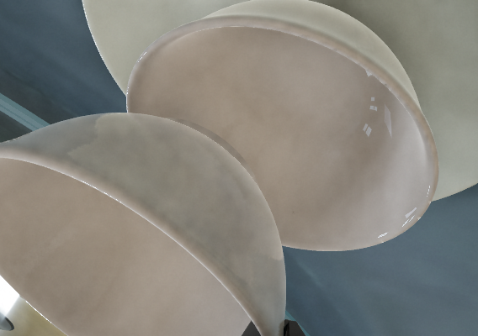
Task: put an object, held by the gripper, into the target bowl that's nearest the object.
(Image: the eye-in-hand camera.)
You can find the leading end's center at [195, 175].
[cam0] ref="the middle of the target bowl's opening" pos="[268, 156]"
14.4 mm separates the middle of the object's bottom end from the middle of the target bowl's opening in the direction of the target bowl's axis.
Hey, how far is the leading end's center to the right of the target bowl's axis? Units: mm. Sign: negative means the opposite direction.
-20.1
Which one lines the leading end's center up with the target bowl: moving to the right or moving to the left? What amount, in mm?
right, 20.1 mm
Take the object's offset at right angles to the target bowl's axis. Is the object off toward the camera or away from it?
away
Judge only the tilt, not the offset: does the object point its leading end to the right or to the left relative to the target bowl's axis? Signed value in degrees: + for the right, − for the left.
6
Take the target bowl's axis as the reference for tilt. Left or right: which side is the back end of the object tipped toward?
Left
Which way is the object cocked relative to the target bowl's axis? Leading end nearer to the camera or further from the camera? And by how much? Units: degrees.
further, 2 degrees
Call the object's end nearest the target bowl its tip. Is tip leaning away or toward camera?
away
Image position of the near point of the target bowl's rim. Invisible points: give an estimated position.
[330, 49]
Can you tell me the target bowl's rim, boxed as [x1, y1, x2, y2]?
[133, 27, 429, 247]
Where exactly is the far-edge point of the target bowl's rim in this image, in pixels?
[229, 223]
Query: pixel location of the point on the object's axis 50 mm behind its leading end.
[113, 285]
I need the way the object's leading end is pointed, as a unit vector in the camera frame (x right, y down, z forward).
[0.47, -0.65, 0.60]
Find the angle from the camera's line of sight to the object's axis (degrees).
55 degrees
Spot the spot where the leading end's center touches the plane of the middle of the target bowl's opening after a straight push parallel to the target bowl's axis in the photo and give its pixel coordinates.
[210, 146]
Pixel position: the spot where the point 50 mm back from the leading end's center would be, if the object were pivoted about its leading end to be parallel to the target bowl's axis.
[129, 297]
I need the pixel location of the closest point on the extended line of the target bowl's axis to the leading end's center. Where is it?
[254, 186]
